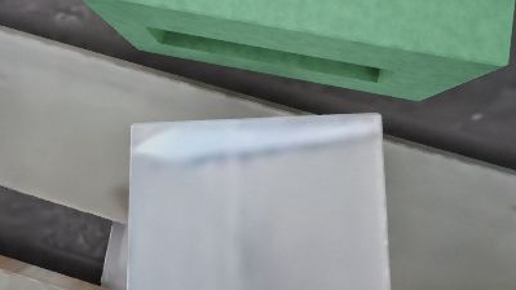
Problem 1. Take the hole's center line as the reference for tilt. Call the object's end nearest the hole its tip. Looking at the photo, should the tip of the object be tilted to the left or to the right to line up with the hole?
To the right.
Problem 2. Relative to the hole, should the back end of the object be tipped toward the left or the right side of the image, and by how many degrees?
Toward the left side, 12.5 degrees
